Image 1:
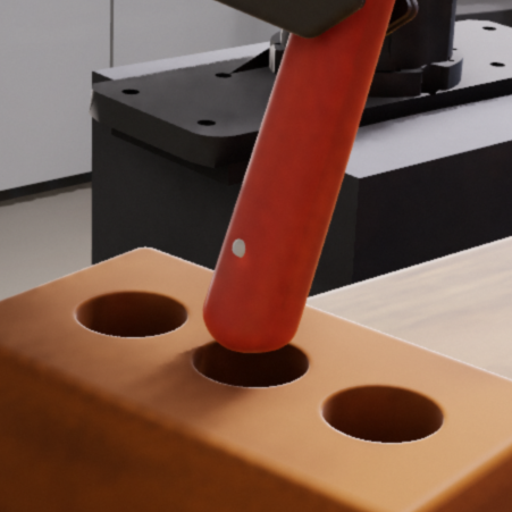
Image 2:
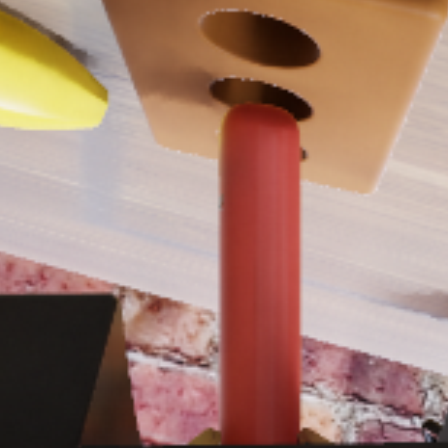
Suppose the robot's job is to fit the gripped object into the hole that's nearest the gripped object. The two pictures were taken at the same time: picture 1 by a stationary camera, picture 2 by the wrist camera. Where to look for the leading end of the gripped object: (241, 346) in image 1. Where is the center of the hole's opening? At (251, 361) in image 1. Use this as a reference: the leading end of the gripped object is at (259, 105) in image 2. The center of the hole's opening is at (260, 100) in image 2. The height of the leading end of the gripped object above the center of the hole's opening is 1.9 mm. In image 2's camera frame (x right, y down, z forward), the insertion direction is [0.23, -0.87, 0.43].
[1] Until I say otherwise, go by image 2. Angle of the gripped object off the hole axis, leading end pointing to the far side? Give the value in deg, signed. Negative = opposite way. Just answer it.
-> -5

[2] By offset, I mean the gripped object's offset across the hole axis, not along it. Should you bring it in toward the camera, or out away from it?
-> Out away from it

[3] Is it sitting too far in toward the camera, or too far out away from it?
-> Too far in toward the camera

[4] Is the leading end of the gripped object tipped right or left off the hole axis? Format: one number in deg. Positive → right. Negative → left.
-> -10

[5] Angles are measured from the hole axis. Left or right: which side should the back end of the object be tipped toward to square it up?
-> Left
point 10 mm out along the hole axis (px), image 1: (253, 307)
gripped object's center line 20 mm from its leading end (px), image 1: (267, 238)
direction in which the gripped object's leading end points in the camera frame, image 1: [-0.25, 0.92, 0.29]
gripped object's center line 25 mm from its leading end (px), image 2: (248, 242)
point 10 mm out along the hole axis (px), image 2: (247, 149)
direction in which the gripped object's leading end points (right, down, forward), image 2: [0.07, -0.94, 0.35]
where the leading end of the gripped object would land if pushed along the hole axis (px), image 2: (261, 96)
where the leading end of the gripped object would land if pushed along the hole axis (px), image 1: (241, 356)
